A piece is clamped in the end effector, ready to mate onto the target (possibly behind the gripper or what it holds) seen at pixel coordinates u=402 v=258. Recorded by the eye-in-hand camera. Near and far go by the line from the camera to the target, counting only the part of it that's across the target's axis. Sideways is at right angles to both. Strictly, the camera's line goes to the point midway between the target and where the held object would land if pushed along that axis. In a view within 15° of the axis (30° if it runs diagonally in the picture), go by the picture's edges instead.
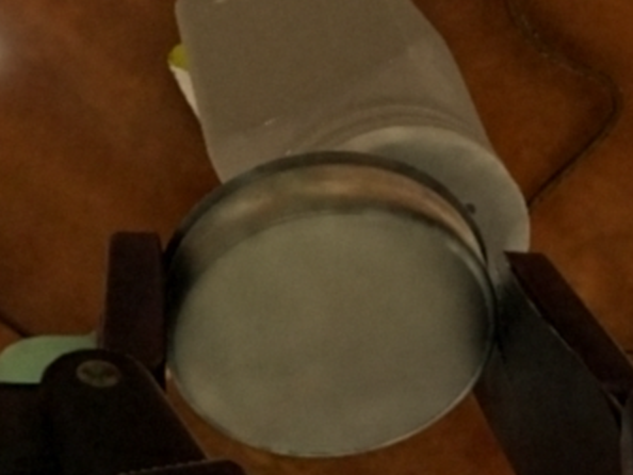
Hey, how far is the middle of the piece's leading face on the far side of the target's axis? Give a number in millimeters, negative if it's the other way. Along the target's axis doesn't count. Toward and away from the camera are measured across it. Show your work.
Leading end at (319, 288), target at (402, 258)
Gap along the axis ≈ 17.2 mm
Pushed straight on, it lands at (297, 229)
Its miss has a component of 68.1 px toward the camera
Scale that way ≈ 5.71 px/mm
Offset = 68.1 / 5.71 = 11.9 mm
Answer: -11.9
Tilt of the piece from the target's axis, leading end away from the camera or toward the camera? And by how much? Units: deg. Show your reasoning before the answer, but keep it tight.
Leading end at (319, 288)
10 mm back along its center line: (328, 336)
If it were straight, that would be at (334, 328)
The difference has a component of 5.4 px away from the camera
At about 6.41 px/mm, that's 5.4 / 6.41 = 0.8 mm
Its tail end leans asin(0.8 / 10) = 5° that way, so its leading end points toward the camera
Answer: 5° toward
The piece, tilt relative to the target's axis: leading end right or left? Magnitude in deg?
7° right
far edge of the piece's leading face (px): (373, 398)
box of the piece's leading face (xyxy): [157, 148, 487, 407]
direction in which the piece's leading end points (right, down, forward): [0.02, -0.59, 0.81]
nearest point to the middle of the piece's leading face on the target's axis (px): (434, 319)
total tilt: 8°
